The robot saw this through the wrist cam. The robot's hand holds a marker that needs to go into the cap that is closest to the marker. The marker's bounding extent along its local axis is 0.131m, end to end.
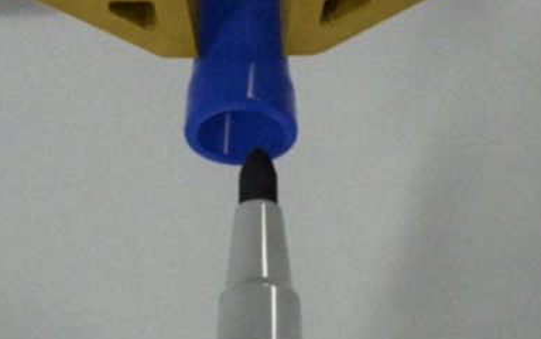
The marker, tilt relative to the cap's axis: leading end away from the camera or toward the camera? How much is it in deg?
0°
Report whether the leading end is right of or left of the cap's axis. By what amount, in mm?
right, 2 mm
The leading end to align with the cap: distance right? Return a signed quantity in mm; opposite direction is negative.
-2
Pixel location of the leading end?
(257, 148)
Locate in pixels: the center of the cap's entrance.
(241, 136)
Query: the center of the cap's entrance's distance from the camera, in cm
11.7 cm
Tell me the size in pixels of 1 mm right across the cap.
8.2
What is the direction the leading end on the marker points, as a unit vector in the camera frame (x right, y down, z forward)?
[0.00, -0.87, 0.49]
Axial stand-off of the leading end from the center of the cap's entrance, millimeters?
2 mm
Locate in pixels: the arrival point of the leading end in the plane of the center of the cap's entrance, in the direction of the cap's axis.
(257, 134)
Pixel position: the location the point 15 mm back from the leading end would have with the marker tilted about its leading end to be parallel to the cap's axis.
(259, 260)
